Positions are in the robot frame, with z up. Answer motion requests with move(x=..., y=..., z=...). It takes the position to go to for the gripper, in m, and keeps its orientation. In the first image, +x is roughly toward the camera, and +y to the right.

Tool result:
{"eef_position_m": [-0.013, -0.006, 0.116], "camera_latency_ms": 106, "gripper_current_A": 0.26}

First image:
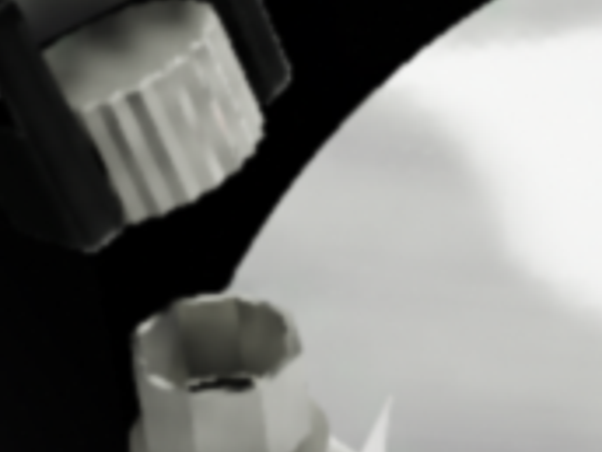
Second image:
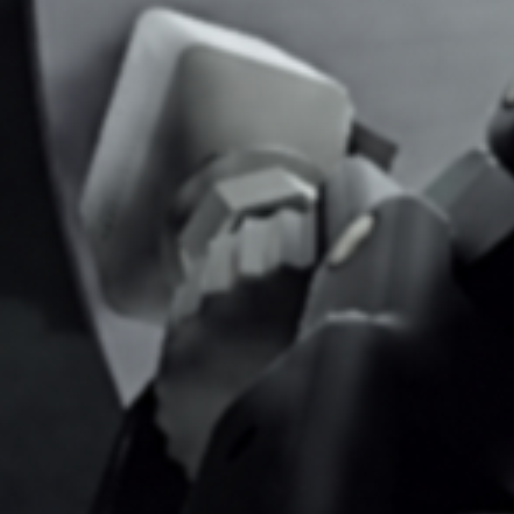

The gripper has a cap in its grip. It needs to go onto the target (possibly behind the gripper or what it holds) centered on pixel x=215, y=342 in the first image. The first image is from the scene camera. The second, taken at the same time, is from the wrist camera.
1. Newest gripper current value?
0.26 A

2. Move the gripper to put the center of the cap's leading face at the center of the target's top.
move(x=-0.008, y=-0.001, z=0.085)
